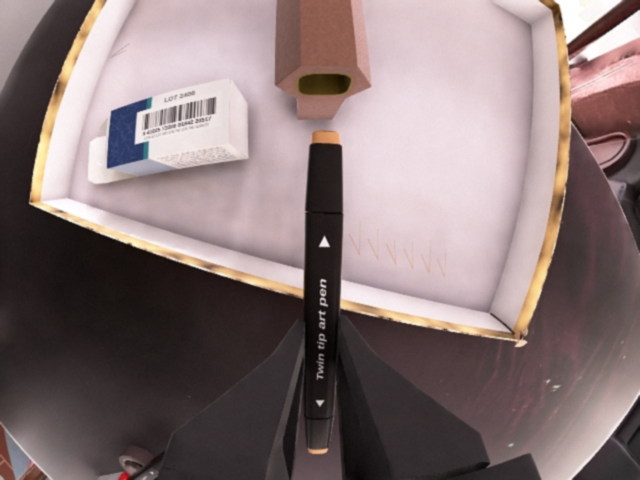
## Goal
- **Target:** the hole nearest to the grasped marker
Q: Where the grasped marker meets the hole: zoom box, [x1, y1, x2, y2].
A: [160, 30, 430, 300]
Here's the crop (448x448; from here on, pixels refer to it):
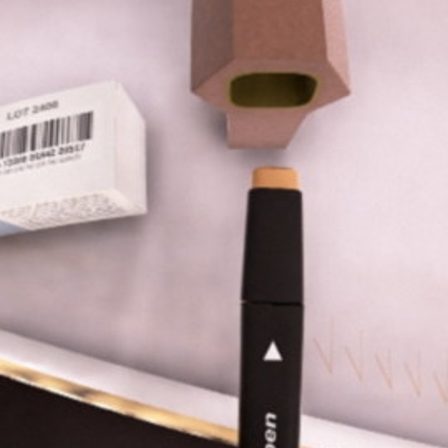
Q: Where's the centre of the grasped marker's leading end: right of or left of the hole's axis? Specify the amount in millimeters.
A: Left, 0.3 mm
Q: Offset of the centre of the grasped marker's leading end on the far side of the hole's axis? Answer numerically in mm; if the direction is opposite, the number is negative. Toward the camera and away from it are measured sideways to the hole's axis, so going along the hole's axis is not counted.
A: 0.2
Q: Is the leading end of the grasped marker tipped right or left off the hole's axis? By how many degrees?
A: Right, 3 degrees
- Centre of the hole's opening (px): (272, 91)
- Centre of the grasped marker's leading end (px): (274, 171)
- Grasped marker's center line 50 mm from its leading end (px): (269, 389)
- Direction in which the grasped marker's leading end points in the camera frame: [0.02, -0.99, -0.13]
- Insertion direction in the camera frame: [-0.03, -0.99, -0.12]
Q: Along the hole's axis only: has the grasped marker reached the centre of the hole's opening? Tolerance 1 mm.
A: No
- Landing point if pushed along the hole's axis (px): (271, 92)
